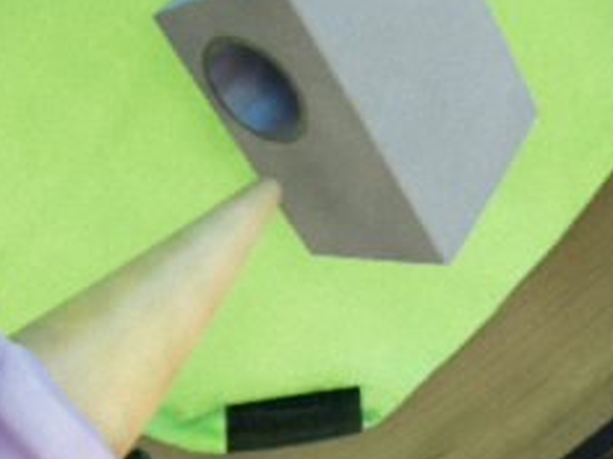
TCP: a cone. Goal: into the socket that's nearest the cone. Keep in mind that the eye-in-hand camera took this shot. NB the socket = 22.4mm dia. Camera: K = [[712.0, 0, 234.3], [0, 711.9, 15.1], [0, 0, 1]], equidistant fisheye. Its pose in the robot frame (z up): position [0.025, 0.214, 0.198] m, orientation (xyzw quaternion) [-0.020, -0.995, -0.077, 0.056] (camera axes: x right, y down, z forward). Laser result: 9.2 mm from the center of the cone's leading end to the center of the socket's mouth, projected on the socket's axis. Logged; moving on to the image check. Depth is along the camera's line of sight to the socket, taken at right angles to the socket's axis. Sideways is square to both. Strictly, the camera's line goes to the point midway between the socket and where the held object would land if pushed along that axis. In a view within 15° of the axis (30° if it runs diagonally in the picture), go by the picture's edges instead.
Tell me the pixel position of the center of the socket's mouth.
(253, 91)
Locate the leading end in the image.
(275, 181)
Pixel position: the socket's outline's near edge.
(274, 64)
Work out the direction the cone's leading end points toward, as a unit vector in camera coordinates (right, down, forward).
[0.65, -0.57, 0.51]
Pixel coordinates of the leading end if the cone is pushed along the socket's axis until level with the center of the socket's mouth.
(303, 151)
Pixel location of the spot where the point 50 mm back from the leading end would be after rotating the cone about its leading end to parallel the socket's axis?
(90, 374)
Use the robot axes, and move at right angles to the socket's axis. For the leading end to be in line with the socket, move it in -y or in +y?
-y
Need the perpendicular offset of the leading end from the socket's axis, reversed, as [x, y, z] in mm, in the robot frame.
[9.2, -12.0, -2.7]
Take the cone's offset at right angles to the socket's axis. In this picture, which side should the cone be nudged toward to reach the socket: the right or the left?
It should be nudged toward the left.
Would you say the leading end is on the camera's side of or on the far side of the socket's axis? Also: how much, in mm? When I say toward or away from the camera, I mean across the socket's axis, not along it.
far side, 3.0 mm
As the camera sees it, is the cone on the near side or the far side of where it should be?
the far side
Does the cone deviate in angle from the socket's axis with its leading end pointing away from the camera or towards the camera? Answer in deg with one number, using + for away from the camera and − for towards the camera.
-6
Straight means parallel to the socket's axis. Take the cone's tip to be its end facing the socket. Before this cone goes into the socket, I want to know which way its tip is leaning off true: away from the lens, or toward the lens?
Toward the lens
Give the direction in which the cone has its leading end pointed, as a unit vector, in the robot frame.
[-0.73, -0.46, -0.51]
